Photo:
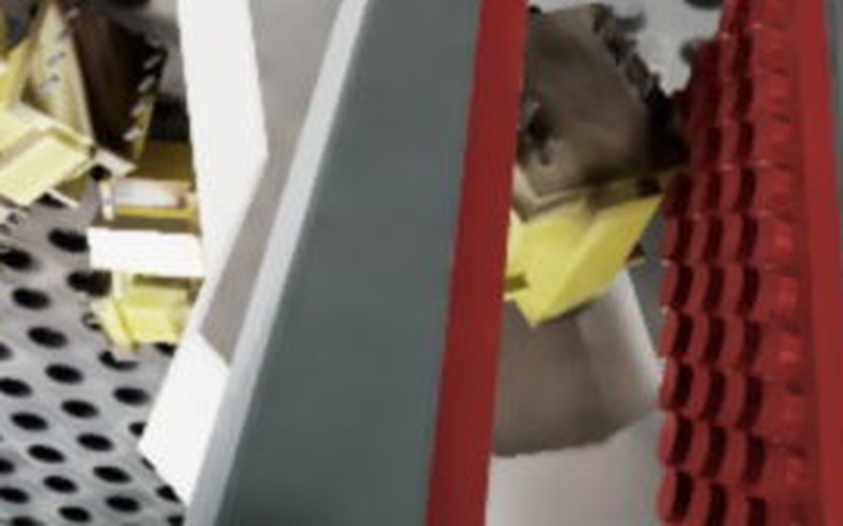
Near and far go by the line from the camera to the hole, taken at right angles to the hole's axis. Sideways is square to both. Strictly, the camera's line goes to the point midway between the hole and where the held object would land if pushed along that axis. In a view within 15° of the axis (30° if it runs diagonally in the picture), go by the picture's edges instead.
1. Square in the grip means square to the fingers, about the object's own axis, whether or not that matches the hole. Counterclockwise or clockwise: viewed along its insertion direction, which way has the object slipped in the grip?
It has slipped counterclockwise in the grip.
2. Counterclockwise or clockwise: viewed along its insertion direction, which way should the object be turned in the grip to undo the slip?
It should be turned clockwise in the grip.
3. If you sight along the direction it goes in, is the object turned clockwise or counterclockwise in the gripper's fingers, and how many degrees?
Counterclockwise, 34 degrees
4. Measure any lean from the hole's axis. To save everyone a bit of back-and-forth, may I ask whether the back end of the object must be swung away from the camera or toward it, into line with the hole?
Toward
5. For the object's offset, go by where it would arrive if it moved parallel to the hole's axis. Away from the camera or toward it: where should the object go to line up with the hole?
Toward it
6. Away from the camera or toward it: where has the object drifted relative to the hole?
Away from it
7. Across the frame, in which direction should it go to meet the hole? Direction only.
right
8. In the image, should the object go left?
No
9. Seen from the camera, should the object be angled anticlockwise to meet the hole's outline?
No
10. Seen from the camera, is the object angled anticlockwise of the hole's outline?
Yes
